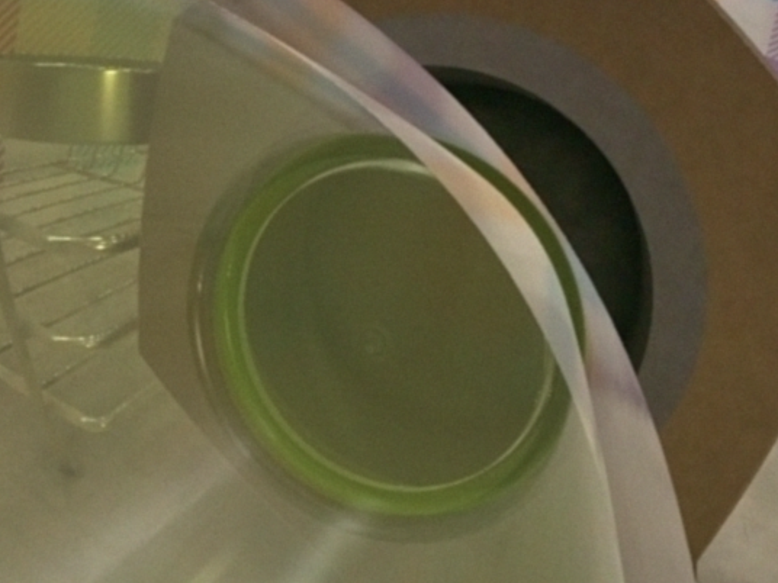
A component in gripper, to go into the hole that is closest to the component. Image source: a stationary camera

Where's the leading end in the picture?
[382, 335]
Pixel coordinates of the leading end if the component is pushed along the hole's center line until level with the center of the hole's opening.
[387, 331]
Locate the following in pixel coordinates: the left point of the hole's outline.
[236, 289]
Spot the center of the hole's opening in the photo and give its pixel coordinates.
[416, 300]
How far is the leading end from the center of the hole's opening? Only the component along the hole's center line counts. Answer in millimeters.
1.8 mm
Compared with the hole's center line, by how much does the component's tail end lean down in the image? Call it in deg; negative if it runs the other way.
-4
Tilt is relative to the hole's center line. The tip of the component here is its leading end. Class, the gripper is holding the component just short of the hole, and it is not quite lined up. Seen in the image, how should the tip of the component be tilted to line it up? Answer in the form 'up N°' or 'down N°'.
up 4°
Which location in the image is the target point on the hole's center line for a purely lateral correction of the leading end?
[412, 304]
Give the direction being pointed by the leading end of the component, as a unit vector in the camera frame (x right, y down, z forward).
[0.21, -0.23, 0.95]
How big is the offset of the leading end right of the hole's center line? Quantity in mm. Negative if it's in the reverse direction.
-4.9
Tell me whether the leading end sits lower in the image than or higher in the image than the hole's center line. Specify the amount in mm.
Lower, 5.1 mm
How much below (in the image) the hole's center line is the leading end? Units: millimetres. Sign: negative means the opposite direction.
5.1
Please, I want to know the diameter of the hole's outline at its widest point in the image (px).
438 px
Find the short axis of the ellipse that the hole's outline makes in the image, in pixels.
403 px
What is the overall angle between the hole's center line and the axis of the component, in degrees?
4°
